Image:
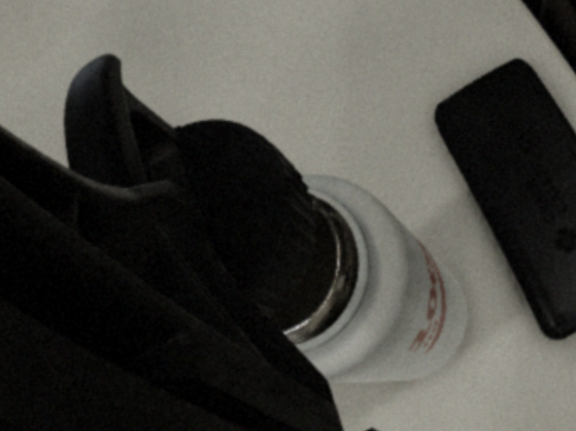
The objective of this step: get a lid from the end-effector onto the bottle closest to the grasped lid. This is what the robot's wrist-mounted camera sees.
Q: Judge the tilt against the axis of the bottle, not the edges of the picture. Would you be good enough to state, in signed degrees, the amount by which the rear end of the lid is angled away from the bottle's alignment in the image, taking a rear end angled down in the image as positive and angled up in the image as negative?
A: -4°

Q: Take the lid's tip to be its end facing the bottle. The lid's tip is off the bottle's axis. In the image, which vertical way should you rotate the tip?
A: Up

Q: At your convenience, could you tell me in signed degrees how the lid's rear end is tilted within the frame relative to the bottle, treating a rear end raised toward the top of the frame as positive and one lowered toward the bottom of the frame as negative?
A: +4°

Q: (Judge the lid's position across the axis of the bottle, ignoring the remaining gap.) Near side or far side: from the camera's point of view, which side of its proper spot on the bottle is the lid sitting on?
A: Far side

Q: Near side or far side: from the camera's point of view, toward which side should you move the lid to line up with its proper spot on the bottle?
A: Near side

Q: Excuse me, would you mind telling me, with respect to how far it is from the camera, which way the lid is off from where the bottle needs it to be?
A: Too far from the camera

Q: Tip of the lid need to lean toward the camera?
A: No

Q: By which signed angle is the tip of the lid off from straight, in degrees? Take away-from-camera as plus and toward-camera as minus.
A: -3°

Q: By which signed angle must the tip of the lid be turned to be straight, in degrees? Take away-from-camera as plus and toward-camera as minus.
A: +3°

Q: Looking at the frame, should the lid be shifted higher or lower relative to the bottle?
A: Lower

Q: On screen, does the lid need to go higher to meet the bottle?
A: No

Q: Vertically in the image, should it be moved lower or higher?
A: Lower
